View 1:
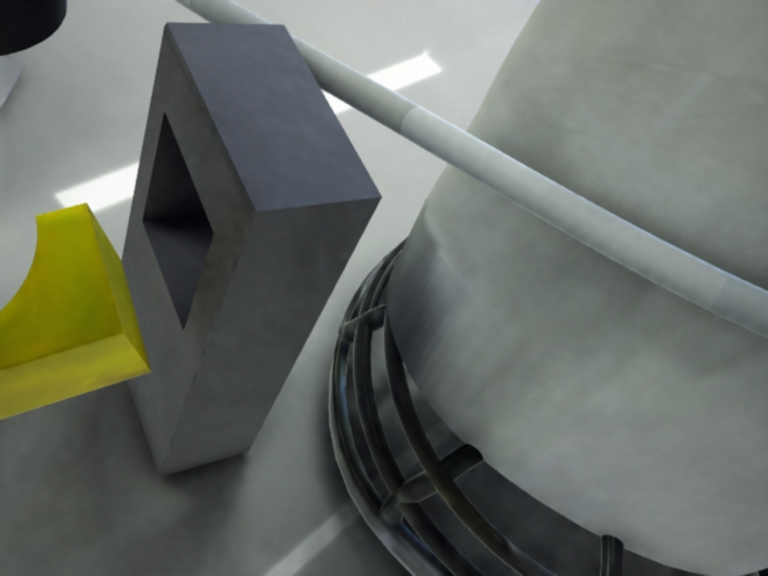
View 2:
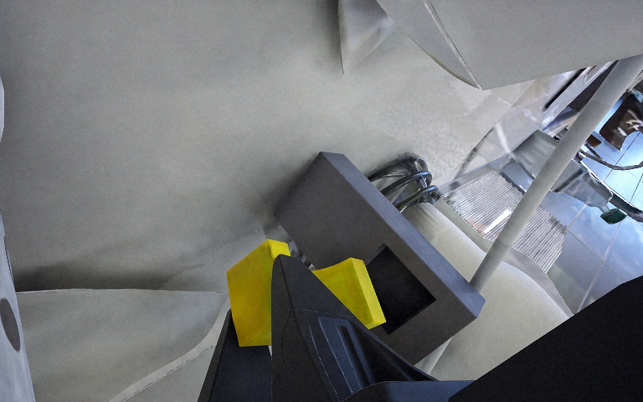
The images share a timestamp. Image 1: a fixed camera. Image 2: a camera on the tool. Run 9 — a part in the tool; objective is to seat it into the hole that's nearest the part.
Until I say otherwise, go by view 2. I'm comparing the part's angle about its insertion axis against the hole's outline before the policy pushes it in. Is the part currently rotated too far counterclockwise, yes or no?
No.
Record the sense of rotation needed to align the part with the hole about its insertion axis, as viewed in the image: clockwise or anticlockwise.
anticlockwise
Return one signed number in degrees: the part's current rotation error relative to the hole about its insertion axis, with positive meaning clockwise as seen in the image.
11
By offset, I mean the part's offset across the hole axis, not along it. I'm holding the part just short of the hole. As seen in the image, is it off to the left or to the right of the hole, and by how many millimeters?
To the left, 12.4 mm
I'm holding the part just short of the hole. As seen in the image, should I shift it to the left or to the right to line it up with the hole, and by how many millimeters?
To the right, 12.4 mm
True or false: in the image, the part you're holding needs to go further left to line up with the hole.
False
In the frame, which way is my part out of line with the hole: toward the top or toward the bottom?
bottom
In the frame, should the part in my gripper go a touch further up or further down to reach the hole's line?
up
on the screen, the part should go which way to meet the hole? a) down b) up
b
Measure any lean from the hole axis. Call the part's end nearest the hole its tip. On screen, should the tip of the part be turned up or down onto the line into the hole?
up
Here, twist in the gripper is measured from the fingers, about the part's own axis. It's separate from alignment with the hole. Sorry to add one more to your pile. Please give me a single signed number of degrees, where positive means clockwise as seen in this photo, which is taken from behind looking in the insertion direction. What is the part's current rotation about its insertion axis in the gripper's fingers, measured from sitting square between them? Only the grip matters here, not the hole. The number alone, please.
10
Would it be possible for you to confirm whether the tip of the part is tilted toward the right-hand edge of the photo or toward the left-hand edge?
It is tilted toward the right-hand edge.
